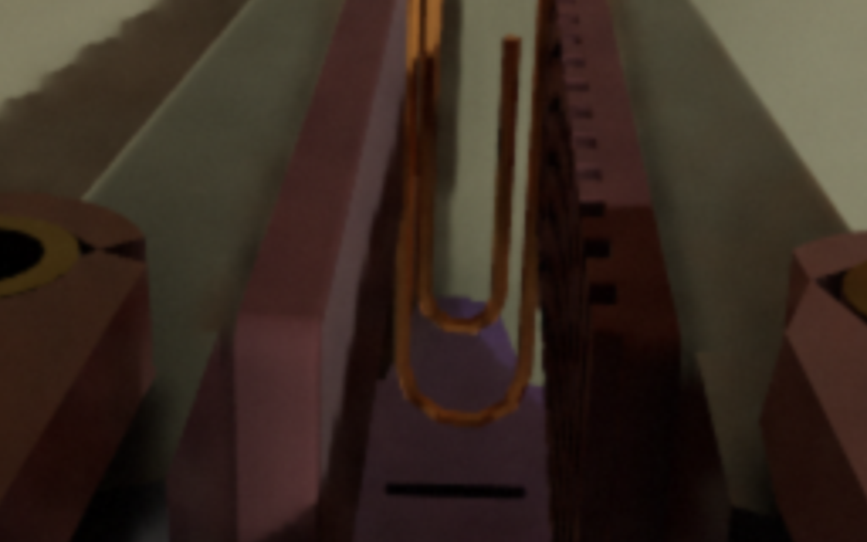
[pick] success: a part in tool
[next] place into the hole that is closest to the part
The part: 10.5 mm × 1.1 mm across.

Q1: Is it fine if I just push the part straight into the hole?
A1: Not yet. Twist the part 6 degrees counterclockwise, as seen from its rear end. Then slide it straight in.

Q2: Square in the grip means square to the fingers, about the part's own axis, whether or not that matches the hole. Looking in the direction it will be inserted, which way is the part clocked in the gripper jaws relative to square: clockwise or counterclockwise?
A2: Clockwise

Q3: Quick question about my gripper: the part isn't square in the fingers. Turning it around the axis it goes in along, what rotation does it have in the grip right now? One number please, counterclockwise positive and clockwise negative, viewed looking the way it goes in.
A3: -5°

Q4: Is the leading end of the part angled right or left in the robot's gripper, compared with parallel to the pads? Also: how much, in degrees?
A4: 0 degrees
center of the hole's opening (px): (454,490)
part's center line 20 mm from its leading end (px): (470,180)
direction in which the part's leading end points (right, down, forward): [-0.03, 0.91, 0.41]
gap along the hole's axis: 5.6 mm
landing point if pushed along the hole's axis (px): (458,489)
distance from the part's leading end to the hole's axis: 0.3 mm
